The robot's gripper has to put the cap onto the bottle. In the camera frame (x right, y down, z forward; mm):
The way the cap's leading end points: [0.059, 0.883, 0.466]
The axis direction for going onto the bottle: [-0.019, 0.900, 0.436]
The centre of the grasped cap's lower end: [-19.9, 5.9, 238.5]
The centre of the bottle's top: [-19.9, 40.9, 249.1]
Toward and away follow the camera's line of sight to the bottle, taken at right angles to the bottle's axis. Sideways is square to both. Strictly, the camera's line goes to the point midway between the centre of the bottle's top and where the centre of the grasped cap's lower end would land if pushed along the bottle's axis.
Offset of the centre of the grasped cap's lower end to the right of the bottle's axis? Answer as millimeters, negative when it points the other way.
-0.2
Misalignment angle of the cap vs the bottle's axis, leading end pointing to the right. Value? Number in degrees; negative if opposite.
+5
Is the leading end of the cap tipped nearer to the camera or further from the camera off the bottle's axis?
Further
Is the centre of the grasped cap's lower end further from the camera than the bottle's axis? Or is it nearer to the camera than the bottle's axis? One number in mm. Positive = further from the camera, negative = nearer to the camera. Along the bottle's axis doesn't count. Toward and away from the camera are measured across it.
+5.8
